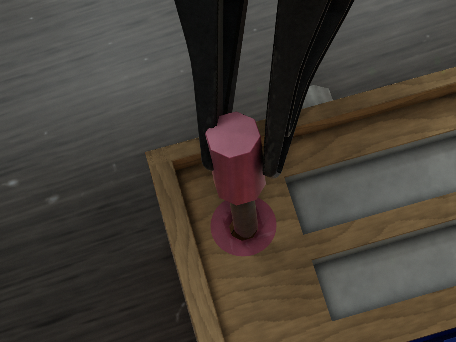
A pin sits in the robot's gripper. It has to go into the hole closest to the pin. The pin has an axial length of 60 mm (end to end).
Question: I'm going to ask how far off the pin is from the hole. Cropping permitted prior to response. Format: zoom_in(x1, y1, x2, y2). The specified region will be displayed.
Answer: zoom_in(210, 180, 310, 280)
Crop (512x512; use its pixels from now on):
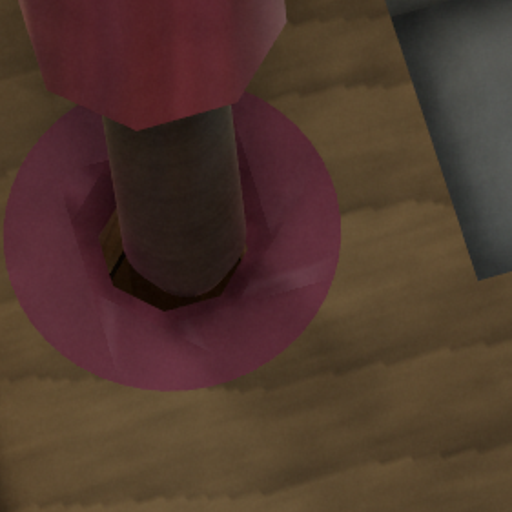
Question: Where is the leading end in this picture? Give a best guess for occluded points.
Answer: (188, 263)
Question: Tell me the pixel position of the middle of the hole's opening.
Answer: (171, 232)
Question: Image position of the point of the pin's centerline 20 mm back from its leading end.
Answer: (166, 112)
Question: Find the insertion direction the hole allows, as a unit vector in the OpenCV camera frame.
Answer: [0.05, 0.41, 0.91]
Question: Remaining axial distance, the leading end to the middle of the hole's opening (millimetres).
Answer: 1.1 mm
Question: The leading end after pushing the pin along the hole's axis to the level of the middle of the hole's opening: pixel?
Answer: (188, 269)
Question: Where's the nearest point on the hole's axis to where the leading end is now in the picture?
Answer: (171, 225)
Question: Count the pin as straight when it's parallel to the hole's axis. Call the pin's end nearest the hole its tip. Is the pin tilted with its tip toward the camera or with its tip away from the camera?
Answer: It's tilted 6° with its tip toward the camera.
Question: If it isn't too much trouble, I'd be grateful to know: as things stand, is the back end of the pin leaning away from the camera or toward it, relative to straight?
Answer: Away
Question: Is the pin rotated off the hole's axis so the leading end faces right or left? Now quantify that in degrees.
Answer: Right, 1°
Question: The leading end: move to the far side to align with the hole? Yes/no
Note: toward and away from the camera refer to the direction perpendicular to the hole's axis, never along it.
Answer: Yes
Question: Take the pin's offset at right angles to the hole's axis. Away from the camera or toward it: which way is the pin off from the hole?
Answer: toward
